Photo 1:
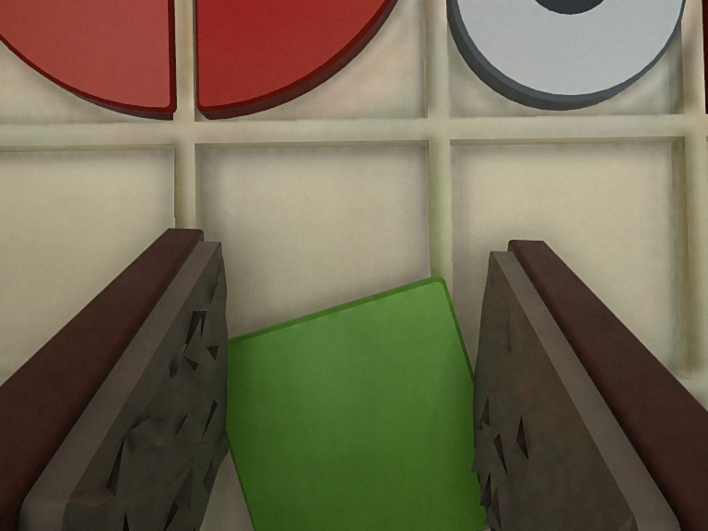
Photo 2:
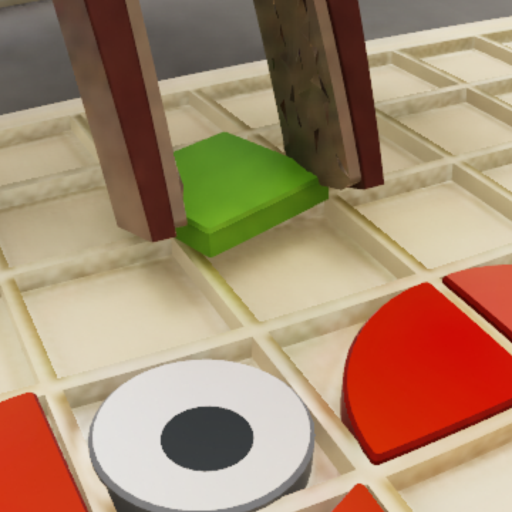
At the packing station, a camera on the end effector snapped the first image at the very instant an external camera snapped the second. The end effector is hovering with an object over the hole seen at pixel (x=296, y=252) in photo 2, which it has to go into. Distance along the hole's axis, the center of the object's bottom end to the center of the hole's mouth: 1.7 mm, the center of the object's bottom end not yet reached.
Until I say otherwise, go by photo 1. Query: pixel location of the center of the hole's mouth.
(313, 261)
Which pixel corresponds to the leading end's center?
(358, 425)
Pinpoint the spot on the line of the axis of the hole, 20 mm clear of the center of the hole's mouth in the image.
(295, 253)
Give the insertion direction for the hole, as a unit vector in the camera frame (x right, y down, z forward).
[0.02, 0.03, 1.00]
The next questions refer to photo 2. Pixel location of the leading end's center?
(219, 199)
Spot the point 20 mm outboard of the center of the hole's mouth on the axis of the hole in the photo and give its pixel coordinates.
(297, 129)
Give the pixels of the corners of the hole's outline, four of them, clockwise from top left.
(183, 232), (324, 195), (417, 273), (259, 323)
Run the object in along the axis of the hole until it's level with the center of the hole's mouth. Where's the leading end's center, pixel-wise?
(219, 208)
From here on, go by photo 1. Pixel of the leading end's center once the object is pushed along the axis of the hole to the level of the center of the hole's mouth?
(358, 422)
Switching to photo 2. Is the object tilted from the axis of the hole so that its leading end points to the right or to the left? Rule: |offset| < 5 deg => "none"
none
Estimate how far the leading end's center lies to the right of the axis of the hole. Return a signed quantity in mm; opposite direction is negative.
-12.2
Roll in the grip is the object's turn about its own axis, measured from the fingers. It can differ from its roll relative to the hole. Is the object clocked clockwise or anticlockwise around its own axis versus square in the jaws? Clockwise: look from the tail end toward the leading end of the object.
Anticlockwise
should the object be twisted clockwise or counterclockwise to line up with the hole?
clockwise
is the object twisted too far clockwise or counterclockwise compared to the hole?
counterclockwise
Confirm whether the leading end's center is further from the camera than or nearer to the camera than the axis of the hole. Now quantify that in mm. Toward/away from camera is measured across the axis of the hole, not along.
Further, 13.8 mm
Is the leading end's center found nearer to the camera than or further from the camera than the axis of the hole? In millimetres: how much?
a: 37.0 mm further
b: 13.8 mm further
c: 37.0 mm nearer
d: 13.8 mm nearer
b
